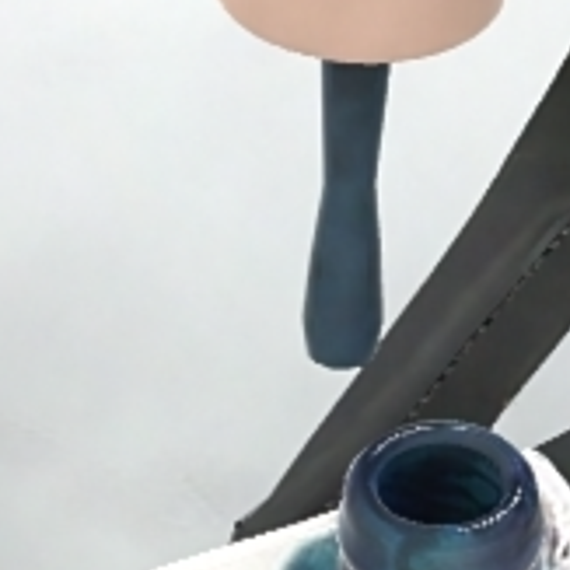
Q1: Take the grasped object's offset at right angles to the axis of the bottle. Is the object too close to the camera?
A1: No.
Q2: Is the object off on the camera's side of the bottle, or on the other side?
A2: the other side
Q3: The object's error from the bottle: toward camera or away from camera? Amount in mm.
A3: Away from camera, 4.5 mm.
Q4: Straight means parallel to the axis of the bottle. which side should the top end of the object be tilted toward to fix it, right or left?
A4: left
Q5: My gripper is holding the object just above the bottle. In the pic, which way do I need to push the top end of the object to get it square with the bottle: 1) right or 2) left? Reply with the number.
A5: 2
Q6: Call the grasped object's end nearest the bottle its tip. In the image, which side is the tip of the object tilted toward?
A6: Left
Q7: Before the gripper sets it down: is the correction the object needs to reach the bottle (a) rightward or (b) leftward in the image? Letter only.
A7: a
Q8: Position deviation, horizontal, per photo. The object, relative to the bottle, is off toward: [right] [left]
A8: Left
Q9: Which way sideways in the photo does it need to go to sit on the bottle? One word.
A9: right
